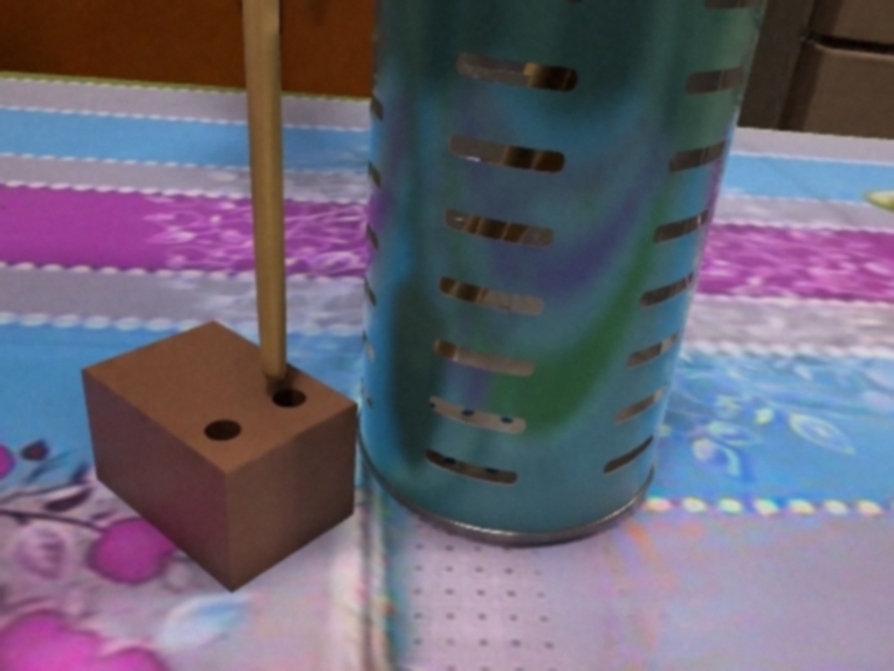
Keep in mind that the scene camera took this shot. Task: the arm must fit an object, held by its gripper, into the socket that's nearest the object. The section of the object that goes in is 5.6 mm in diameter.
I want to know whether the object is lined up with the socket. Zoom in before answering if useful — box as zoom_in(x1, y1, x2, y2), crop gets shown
zoom_in(180, 260, 360, 440)
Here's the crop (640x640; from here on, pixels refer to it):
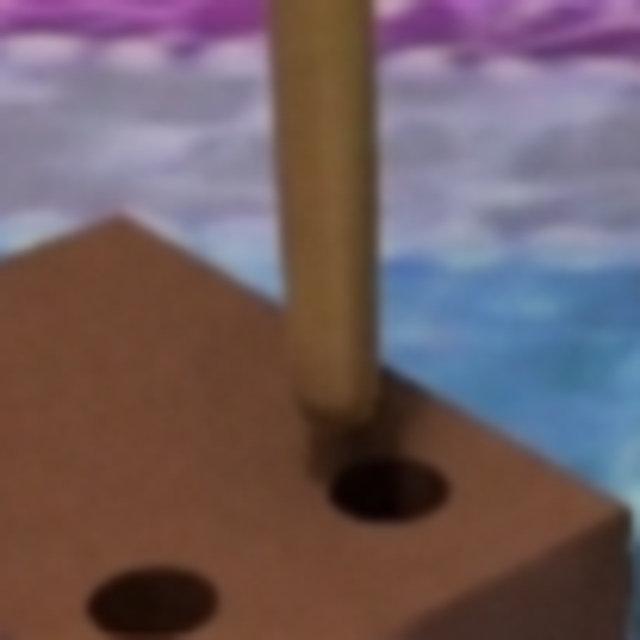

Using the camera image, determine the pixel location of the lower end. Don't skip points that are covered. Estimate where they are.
(336, 426)

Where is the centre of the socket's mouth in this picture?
(389, 490)

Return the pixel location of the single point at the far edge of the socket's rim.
(388, 457)

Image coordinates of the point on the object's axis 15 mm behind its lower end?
(327, 165)

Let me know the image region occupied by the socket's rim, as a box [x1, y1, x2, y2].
[327, 457, 450, 524]

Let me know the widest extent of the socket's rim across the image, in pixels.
123 px

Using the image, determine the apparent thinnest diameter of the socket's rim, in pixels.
66 px

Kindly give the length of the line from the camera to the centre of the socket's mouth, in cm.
17.0 cm

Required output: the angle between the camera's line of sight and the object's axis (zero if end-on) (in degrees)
71°

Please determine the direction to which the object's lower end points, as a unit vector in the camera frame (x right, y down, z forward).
[-0.02, 0.96, 0.27]

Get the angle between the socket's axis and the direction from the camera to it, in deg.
57°

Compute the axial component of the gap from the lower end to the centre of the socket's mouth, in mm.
3.7 mm

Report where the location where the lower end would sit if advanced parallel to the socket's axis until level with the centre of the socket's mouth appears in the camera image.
(337, 482)

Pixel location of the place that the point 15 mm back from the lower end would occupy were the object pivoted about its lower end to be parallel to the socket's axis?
(331, 188)

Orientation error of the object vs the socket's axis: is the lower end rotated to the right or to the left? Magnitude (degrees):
Right, 1°

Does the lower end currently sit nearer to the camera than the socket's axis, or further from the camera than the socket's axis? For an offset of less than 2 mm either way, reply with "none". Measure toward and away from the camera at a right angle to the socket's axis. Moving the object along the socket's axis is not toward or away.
none

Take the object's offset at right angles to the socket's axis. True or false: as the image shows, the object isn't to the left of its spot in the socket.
False

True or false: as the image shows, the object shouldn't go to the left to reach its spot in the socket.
True

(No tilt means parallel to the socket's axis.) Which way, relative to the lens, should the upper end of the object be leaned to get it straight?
Toward the lens

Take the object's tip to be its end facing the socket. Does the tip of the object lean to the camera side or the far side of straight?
It leans to the camera side, by 13°.
